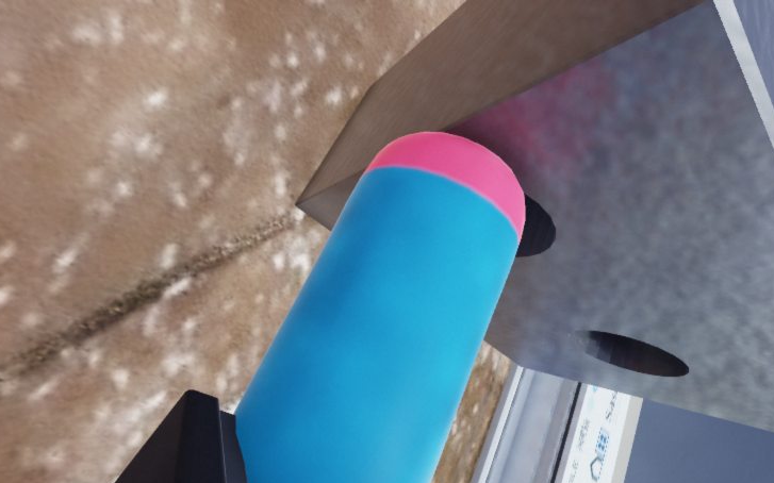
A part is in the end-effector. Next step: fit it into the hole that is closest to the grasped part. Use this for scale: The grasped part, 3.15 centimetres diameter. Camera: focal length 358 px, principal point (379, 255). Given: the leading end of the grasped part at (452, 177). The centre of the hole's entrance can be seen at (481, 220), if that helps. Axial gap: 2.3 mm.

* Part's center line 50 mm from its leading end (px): (336, 432)
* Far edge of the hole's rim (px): (466, 246)
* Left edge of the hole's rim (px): (417, 194)
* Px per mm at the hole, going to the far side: 2.2
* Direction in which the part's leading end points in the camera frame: [0.42, -0.86, 0.30]
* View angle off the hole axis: 60°
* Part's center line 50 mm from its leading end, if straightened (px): (331, 430)
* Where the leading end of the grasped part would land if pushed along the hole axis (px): (457, 168)
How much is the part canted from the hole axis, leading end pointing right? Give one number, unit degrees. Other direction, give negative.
-1
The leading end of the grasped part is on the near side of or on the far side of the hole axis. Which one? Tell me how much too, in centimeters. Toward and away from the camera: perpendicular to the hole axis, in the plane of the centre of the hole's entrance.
Near side, 1.50 cm
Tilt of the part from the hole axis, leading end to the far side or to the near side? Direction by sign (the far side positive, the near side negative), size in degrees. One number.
-1
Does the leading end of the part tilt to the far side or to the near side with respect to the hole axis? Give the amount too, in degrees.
Near side, 1°
